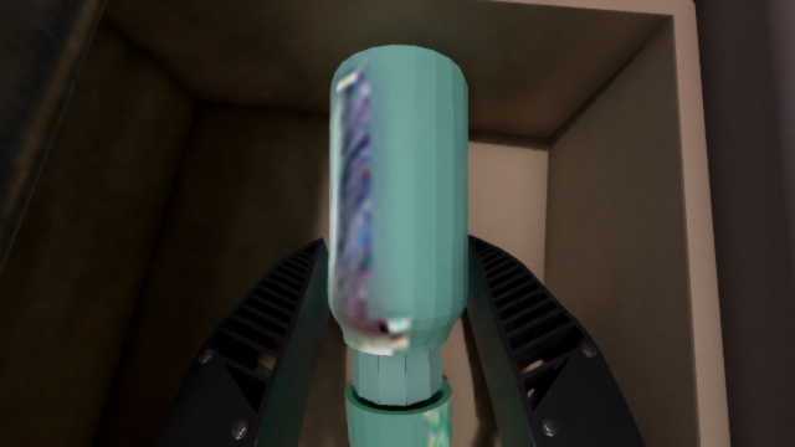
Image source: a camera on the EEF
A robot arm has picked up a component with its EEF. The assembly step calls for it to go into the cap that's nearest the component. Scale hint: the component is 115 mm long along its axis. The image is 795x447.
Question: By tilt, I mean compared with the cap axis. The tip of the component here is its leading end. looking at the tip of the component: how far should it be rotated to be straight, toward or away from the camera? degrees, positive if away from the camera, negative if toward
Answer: -7°

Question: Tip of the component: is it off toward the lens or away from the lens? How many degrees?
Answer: Away from the lens, 7°
